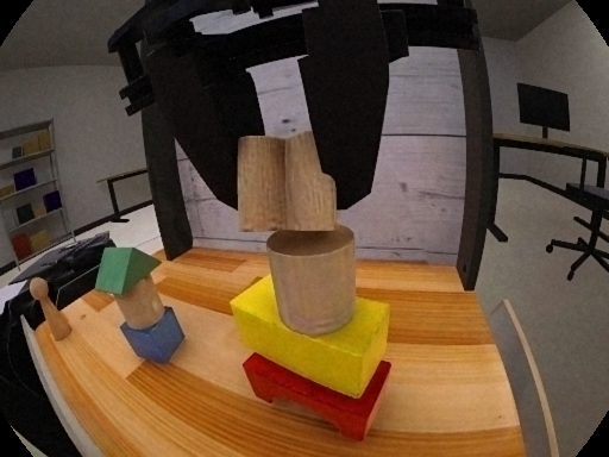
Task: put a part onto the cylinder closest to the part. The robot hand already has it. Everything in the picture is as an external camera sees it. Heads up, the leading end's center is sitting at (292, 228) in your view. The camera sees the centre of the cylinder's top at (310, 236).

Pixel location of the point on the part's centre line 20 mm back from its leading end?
(290, 160)

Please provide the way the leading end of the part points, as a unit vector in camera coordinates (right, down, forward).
[0.03, 1.00, 0.06]

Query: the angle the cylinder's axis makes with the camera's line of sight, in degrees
69°

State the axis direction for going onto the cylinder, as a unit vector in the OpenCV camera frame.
[0.10, 0.94, 0.33]

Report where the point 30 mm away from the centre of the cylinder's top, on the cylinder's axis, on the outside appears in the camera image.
(300, 140)

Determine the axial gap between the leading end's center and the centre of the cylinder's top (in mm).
5.3 mm

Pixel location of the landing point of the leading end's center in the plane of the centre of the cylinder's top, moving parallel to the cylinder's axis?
(294, 245)

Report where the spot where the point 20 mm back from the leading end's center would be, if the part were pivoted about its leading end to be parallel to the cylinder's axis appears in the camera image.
(284, 158)

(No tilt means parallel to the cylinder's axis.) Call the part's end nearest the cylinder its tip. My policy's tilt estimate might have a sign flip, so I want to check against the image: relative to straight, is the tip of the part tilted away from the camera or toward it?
The tip is tilted toward the camera.

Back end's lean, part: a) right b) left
a

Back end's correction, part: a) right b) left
b

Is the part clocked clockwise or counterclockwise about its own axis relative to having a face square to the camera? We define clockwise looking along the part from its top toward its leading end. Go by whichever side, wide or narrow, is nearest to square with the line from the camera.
clockwise

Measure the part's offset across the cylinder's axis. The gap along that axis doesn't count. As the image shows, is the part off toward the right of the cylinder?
No

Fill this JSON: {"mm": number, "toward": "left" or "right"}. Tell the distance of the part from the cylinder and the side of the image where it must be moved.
{"mm": 5.2, "toward": "right"}

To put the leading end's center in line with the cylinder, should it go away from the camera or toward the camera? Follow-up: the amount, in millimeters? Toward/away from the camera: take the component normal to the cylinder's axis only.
away, 5.9 mm

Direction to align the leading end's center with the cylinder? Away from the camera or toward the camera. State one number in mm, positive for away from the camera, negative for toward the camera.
5.9

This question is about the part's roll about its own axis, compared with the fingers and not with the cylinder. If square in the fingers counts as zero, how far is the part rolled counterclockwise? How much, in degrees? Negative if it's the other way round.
10
